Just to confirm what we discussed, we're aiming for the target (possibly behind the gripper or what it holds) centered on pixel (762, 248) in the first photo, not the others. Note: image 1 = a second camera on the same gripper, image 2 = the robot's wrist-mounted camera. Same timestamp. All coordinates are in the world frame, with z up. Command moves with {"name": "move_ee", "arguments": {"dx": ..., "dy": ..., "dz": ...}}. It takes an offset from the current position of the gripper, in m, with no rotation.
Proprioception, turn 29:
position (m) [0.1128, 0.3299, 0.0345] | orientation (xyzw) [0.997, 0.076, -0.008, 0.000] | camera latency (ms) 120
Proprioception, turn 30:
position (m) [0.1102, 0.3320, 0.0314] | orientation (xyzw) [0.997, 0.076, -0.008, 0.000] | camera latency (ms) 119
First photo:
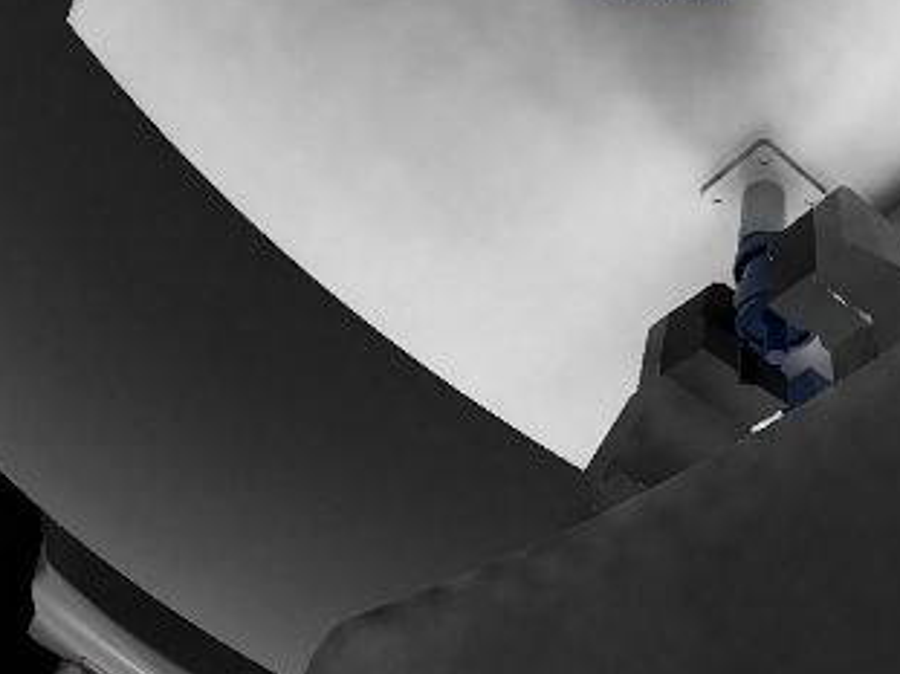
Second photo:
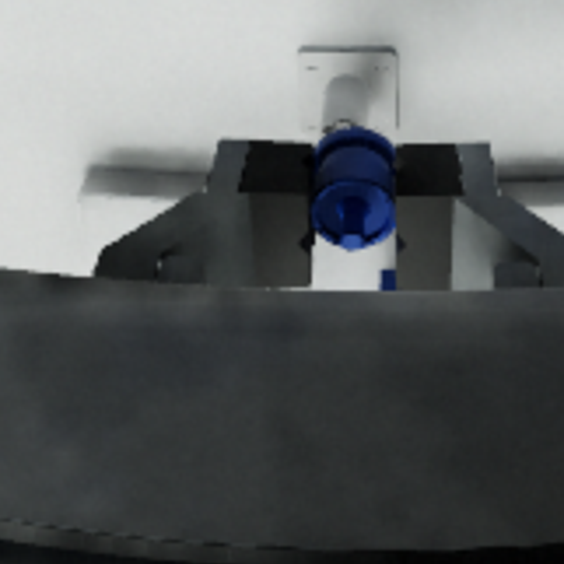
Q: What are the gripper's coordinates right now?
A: [0.1102, 0.3320, 0.0314]

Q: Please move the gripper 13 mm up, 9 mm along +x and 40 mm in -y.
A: {"name": "move_ee", "arguments": {"dx": 0.0090, "dy": -0.0400, "dz": 0.0130}}

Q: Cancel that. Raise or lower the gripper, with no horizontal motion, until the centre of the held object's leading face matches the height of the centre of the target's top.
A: {"name": "move_ee", "arguments": {"dx": 0.0000, "dy": 0.0000, "dz": -0.0048}}
